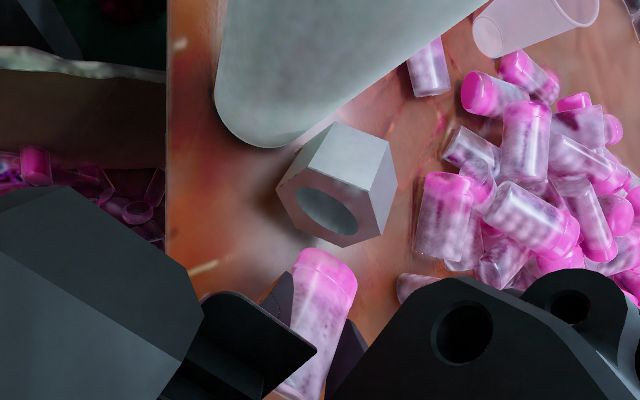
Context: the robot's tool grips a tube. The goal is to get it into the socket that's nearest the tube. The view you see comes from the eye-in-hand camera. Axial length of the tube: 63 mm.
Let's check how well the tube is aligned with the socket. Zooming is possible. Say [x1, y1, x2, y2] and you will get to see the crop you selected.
[170, 110, 460, 400]
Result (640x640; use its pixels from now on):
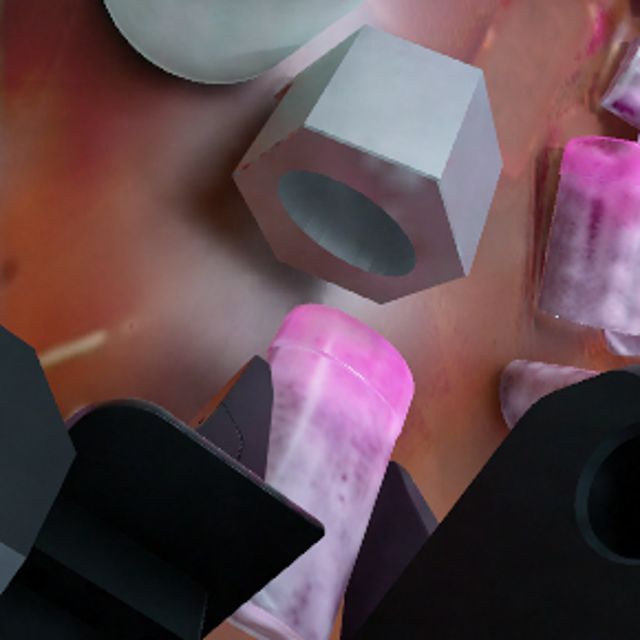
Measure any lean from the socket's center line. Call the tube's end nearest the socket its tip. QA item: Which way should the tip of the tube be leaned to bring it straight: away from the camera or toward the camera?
The tip should be leaned 4° toward the camera.
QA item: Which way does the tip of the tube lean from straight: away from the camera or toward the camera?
The tip leans 4° away from the camera.
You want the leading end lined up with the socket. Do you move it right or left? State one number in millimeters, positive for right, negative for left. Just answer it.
-13
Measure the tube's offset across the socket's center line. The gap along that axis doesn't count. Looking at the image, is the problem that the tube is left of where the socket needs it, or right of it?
It's right of it.
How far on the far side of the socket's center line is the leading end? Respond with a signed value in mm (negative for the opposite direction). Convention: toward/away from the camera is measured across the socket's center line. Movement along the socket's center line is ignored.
16
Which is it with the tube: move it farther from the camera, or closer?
Move it closer to the camera, 16 mm.
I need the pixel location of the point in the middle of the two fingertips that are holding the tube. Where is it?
[311, 425]
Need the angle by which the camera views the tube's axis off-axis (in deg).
58 degrees
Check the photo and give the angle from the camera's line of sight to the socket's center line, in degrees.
53 degrees
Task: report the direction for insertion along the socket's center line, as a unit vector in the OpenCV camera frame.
[0.36, -0.70, 0.62]
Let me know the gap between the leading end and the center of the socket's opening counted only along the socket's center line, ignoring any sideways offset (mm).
19 mm
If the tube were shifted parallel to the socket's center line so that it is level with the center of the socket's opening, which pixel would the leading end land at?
[380, 281]
